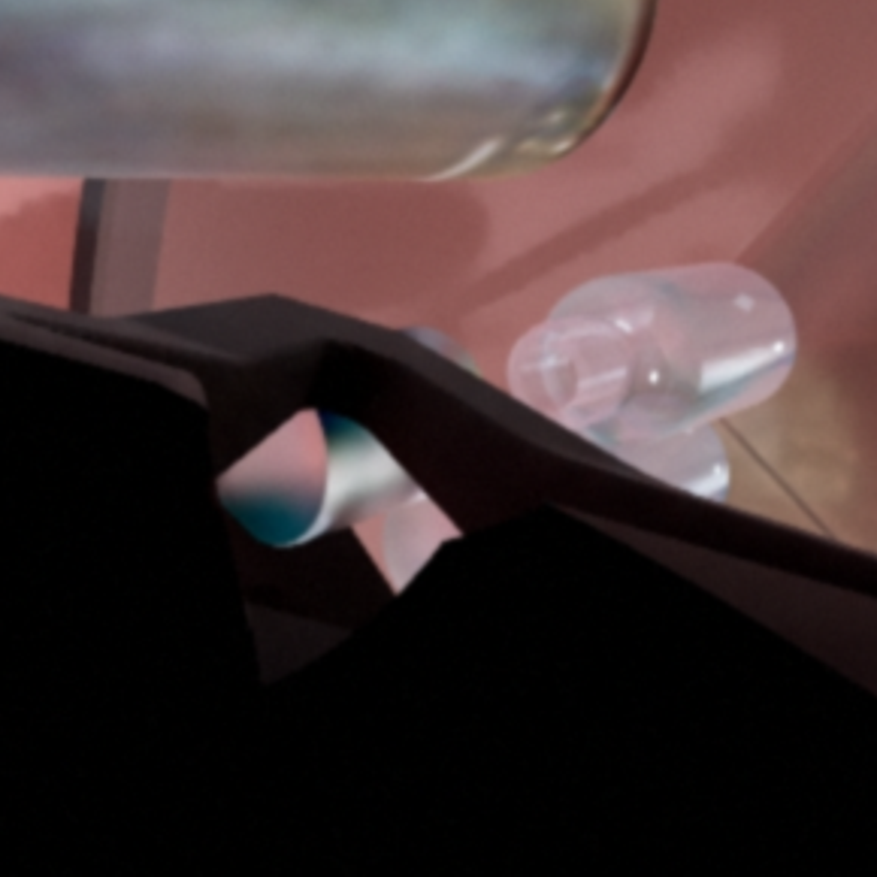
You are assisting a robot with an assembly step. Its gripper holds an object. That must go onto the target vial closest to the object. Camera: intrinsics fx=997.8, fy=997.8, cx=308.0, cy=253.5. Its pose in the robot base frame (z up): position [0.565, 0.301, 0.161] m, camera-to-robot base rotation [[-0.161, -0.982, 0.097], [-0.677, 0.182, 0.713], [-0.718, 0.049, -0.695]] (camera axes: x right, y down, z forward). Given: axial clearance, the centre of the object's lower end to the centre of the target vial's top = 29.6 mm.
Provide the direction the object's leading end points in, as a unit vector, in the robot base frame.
[0.00, -0.01, -1.00]
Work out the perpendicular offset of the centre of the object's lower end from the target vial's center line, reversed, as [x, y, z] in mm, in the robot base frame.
[-0.4, 4.8, 0.0]
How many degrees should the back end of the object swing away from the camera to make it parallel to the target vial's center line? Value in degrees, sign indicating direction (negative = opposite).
-1
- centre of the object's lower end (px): [424, 408]
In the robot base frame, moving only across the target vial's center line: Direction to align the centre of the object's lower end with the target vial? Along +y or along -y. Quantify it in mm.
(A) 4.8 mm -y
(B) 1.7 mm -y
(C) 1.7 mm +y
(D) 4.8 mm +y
D
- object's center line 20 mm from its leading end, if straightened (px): [277, 445]
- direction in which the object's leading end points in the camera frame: [0.72, -0.05, 0.69]
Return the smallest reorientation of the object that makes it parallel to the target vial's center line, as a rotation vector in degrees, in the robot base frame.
[0, 0, 0]
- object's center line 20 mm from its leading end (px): [276, 445]
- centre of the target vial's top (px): [547, 377]
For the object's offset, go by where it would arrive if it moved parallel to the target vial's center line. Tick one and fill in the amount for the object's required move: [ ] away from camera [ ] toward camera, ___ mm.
Away from camera, 4.8 mm
